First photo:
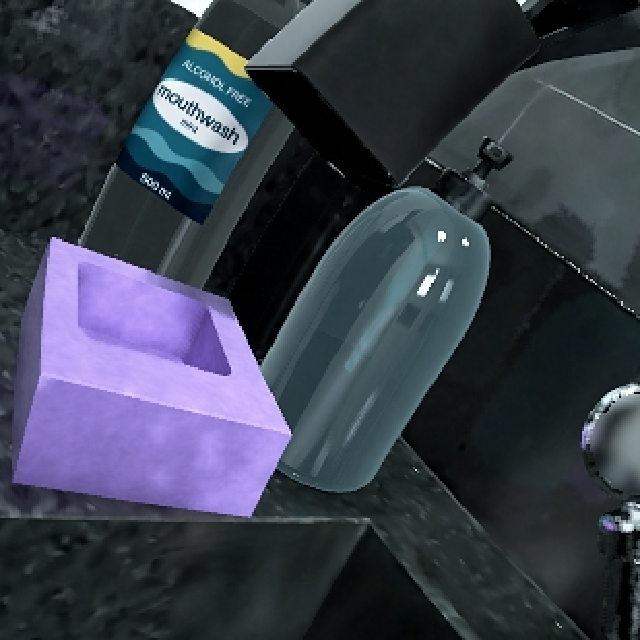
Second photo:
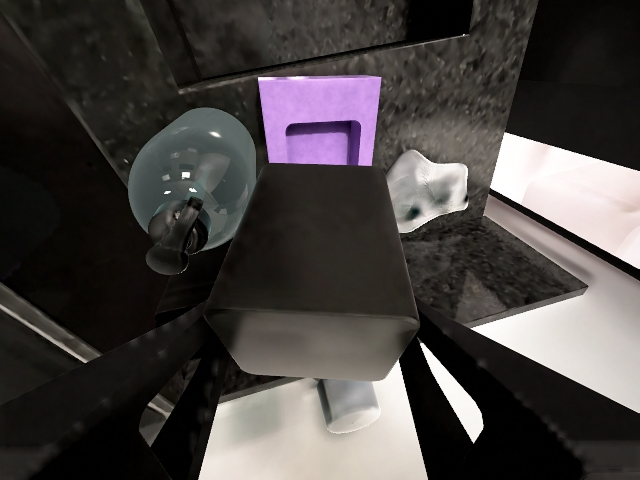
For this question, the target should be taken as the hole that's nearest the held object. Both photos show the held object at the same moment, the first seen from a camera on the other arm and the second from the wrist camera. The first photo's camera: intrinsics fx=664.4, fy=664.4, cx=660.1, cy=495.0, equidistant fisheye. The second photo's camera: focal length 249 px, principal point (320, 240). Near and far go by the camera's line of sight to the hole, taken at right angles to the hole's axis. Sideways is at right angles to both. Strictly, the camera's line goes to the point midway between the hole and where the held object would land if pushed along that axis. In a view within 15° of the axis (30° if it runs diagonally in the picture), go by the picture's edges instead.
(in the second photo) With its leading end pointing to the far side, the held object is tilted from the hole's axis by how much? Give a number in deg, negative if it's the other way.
-3
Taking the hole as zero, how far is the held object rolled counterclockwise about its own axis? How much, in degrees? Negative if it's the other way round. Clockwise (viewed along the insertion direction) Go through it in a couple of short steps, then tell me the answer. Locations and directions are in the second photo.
Across its leading end, its midline runs from (268, 210) to (377, 214)
Matched to the hole, that would run from (268, 210) to (377, 214)
So it's rolled about 0°
Answer: 0
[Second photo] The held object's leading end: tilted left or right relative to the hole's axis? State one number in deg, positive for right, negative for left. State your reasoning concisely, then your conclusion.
Leading end at (322, 212)
50 mm back along its center line: (317, 279)
If it were straight, that would be at (344, 264)
The difference has a component of 31.9 px left
At about 2.09 px/mm, that's 31.9 / 2.09 = 15.3 mm
Its back end leans asin(15.3 / 50) = 18° that way, so its leading end points right
Answer: +18
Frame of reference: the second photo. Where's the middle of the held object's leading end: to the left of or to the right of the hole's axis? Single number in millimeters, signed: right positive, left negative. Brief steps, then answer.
Leading end at (322, 212), hole at (324, 160)
Gap along the axis ≈ 97.3 mm
Pushed straight in, it lands at (300, 161)
Its miss has a component of 21.5 px left
Scale that way ≈ 1.07 px/mm
Offset = 21.5 / 1.07 = 20.1 mm
Answer: -20.1
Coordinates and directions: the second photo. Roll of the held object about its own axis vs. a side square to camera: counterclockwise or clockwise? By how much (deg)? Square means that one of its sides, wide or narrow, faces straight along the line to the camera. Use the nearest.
3° counterclockwise
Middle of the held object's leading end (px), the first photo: (316, 124)
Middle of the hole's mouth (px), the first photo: (150, 316)
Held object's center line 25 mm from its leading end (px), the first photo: (360, 80)
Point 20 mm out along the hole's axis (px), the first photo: (170, 272)
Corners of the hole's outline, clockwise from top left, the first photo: (78, 259), (206, 303), (235, 379), (78, 334)
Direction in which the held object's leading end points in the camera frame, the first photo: [-0.58, 0.81, -0.11]
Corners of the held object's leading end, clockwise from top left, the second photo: (258, 161), (387, 165), (369, 249), (274, 245)
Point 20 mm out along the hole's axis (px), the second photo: (329, 167)
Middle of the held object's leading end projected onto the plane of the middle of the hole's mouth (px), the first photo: (196, 331)
